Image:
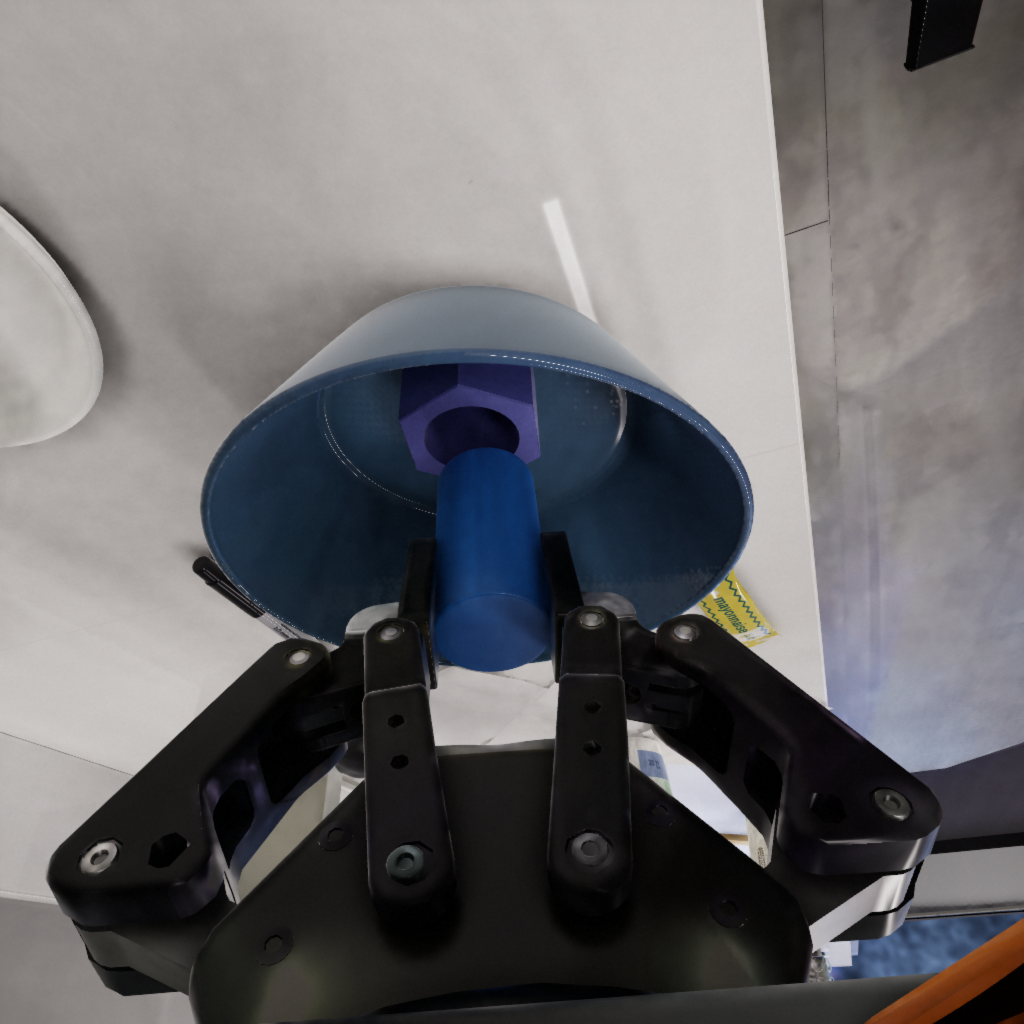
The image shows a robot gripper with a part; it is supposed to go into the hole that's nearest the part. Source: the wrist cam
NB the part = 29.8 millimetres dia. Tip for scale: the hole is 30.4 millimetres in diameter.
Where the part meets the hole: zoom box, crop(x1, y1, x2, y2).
crop(210, 260, 640, 690)
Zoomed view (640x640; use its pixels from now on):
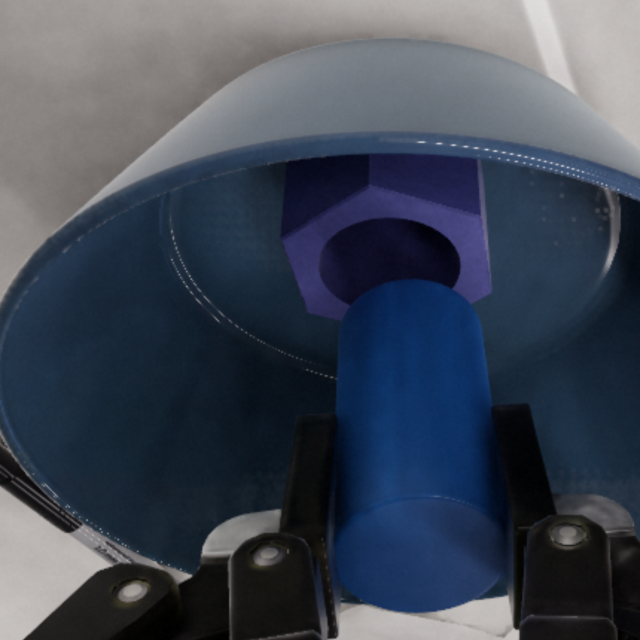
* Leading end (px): [410, 336]
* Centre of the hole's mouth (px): [389, 268]
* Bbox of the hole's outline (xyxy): [318, 218, 460, 313]
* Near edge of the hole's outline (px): [388, 217]
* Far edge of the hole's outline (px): [390, 313]
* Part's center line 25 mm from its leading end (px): [414, 417]
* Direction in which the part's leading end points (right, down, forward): [-0.06, -0.64, 0.77]
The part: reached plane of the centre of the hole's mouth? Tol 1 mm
No
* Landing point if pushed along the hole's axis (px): [409, 278]
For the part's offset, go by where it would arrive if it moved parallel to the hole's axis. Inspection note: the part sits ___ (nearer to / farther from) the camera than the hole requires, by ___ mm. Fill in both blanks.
Farther from, 3.4 mm
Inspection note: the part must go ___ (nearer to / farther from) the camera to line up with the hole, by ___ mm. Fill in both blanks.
Nearer to, 3.4 mm
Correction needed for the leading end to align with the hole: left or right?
Left
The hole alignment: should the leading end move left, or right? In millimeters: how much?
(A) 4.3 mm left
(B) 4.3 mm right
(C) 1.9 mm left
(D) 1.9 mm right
A
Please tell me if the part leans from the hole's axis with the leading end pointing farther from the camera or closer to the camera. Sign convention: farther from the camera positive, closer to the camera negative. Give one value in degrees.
14.0
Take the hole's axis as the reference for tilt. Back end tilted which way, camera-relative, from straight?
Toward the camera.
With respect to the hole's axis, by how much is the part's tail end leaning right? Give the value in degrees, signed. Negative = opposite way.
1.1
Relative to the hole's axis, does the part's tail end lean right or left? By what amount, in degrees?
1.1° right
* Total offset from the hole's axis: 5.5 mm
